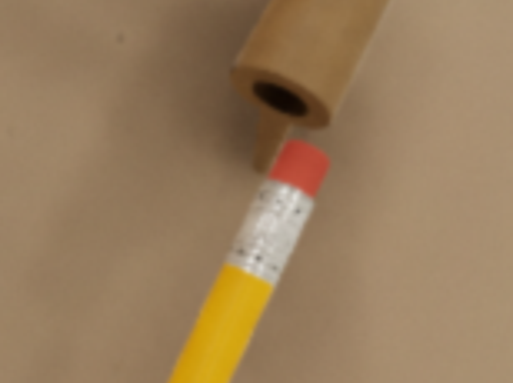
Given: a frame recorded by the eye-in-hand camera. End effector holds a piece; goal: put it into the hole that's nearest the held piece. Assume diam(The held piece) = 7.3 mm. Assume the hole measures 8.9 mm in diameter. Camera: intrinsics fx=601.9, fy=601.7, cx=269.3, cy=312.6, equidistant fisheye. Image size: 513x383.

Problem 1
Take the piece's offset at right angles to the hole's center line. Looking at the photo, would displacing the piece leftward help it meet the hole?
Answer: Yes
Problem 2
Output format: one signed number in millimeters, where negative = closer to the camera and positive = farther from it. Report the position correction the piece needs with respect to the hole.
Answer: 4
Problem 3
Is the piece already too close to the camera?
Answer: Yes
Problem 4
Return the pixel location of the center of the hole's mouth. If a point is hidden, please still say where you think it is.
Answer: (280, 99)
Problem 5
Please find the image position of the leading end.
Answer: (308, 151)
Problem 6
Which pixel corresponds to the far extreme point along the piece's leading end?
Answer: (304, 157)
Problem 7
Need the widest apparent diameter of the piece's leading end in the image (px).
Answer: 50 px
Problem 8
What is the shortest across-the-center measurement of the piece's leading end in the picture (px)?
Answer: 16 px
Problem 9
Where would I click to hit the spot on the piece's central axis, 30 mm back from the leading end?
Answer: (209, 358)
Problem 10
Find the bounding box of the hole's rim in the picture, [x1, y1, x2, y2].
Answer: [251, 81, 309, 116]
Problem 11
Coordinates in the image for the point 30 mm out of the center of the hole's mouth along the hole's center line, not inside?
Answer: (183, 291)
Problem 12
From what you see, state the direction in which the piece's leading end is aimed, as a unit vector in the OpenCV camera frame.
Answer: [0.42, -0.90, 0.06]
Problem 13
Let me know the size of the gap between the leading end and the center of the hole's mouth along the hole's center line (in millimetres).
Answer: 6 mm
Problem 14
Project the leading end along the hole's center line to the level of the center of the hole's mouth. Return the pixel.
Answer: (327, 112)
